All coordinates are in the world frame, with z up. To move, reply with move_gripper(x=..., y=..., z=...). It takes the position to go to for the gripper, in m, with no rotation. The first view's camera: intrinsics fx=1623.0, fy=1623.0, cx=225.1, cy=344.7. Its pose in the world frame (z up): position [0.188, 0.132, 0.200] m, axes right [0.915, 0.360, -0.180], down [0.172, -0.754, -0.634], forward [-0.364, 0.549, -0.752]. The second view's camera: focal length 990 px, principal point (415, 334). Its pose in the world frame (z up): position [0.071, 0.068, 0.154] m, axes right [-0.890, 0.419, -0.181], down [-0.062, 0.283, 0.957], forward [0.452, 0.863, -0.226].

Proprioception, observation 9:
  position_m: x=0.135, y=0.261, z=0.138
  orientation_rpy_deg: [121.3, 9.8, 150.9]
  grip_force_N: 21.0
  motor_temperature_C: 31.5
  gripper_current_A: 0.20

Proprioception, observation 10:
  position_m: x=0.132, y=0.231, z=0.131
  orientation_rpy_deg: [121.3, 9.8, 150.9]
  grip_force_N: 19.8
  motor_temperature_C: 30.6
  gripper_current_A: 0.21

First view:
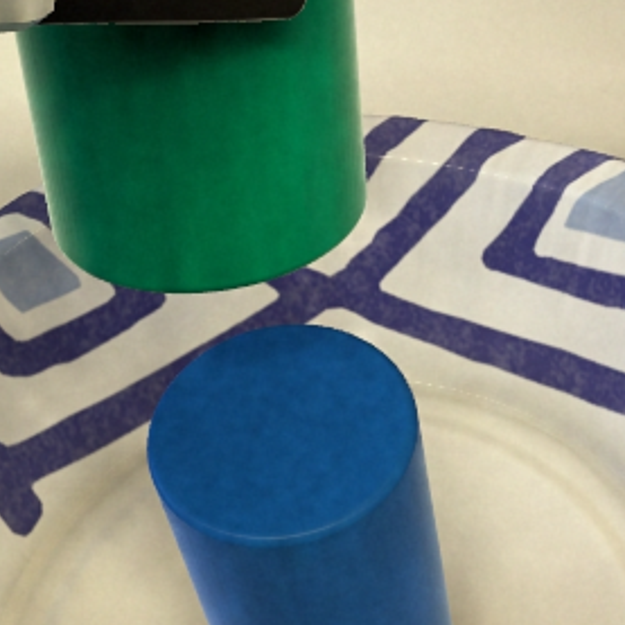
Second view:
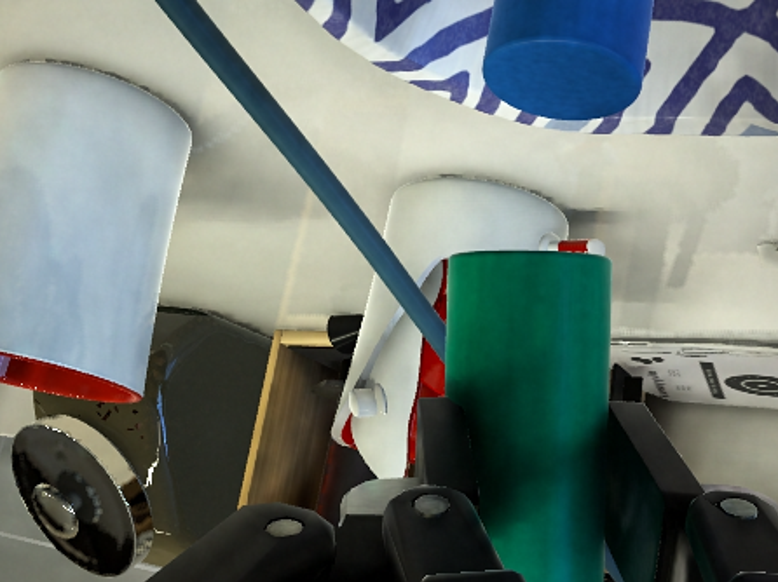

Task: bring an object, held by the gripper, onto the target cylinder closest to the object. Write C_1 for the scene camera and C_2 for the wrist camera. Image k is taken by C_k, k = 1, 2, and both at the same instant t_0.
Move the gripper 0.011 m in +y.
move_gripper(x=0.132, y=0.242, z=0.131)

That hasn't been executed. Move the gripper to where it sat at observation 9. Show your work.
Now at x=0.132, y=0.231, z=0.131
Move by x=0.003, y=0.030, z=0.007
x: 0.132 + 0.003 = 0.135
y: 0.231 + 0.030 = 0.261
z: 0.131 + 0.007 = 0.138
Answer: move_gripper(x=0.135, y=0.261, z=0.138)

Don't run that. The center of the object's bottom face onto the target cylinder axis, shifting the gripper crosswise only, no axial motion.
move_gripper(x=0.132, y=0.233, z=0.131)
